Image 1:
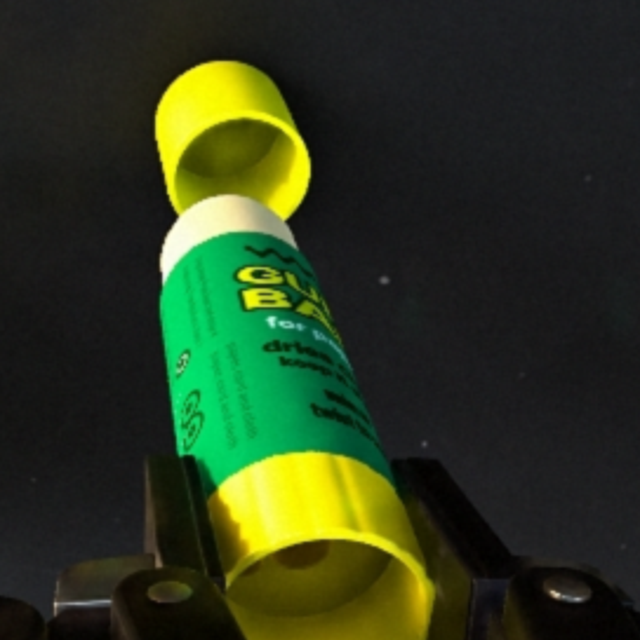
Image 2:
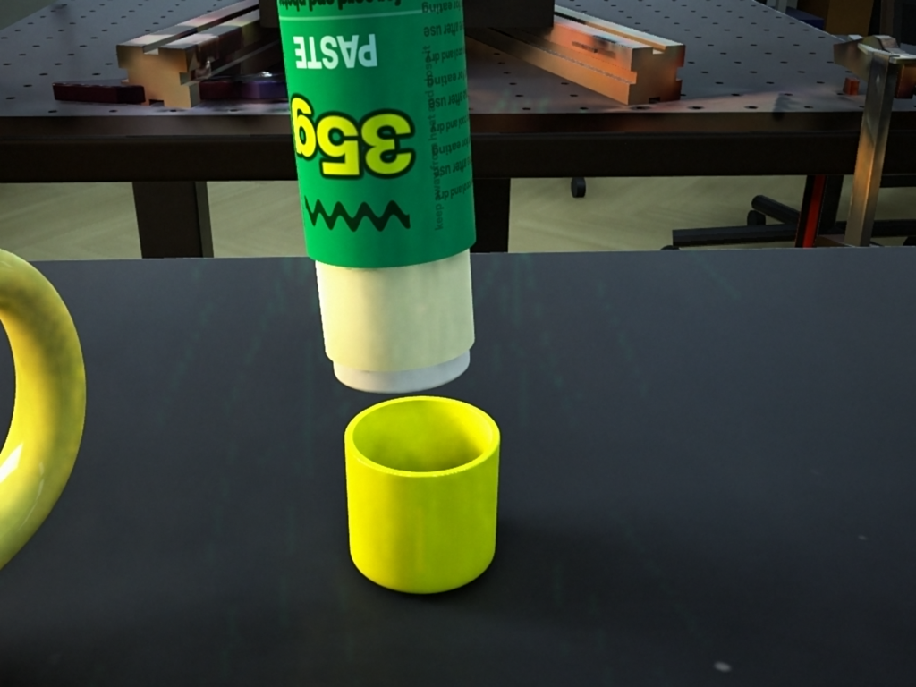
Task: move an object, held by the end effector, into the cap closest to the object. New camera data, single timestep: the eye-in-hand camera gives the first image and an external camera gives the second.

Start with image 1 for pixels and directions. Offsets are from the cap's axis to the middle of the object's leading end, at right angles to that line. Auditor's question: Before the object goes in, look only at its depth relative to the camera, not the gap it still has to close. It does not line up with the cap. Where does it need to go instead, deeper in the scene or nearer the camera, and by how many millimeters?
Nearer the camera, 4.6 mm
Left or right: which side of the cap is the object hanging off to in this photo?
left
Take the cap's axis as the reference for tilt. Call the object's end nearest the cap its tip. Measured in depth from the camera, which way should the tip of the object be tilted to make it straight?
Toward the camera
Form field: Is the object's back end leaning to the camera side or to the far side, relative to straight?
The back end leans 7° to the camera side.
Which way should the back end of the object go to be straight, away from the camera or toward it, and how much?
Away from the camera, 7 degrees.
